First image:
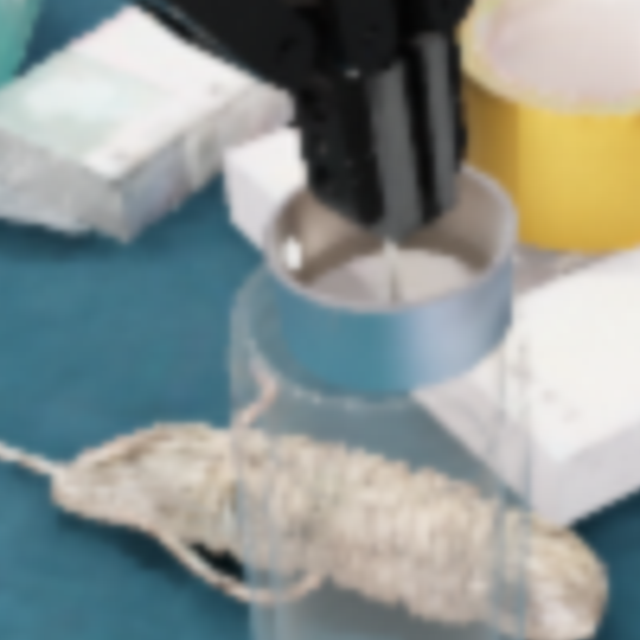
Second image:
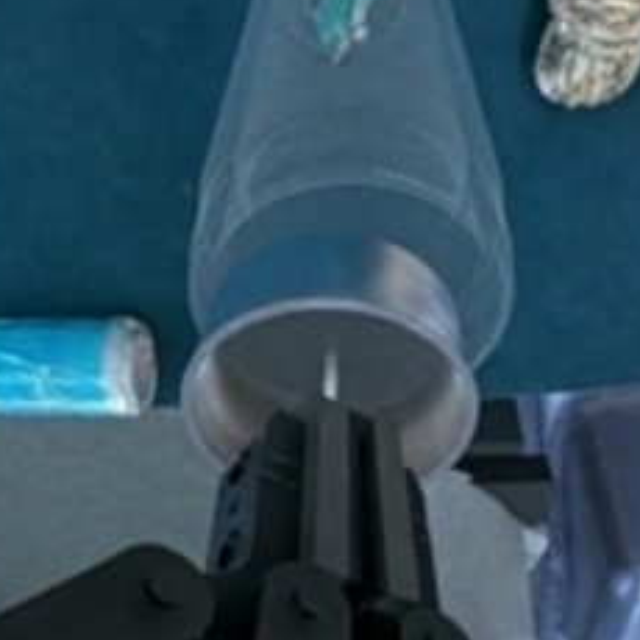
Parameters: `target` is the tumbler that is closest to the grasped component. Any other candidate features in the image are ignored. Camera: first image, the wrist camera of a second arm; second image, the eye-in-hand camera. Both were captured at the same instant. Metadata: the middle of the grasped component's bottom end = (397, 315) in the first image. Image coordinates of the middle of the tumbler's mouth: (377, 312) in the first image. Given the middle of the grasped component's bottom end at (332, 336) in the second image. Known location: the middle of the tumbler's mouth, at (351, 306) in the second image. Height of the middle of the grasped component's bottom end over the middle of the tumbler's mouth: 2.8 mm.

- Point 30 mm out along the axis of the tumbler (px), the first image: (373, 190)
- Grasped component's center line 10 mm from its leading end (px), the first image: (393, 276)
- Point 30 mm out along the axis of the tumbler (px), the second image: (351, 426)
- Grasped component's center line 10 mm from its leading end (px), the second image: (330, 371)
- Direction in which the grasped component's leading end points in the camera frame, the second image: [0.00, -0.42, 0.91]
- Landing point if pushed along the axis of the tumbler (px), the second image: (332, 326)
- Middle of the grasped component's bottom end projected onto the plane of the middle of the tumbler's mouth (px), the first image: (397, 326)
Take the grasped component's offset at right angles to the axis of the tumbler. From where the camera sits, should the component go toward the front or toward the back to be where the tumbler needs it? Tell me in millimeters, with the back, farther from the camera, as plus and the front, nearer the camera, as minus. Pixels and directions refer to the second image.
-5 mm
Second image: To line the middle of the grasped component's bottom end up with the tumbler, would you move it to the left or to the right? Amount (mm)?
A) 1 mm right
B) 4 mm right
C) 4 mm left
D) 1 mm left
B
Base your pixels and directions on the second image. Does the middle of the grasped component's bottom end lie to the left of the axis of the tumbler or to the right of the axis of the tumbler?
Left
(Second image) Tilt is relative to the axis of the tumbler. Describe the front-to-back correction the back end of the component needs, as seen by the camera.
Leaning away from the camera
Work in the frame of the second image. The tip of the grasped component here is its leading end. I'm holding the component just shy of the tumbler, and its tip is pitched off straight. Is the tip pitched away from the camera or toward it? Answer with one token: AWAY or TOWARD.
AWAY
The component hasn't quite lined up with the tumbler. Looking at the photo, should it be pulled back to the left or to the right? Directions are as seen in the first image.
It should be pulled back to the left.
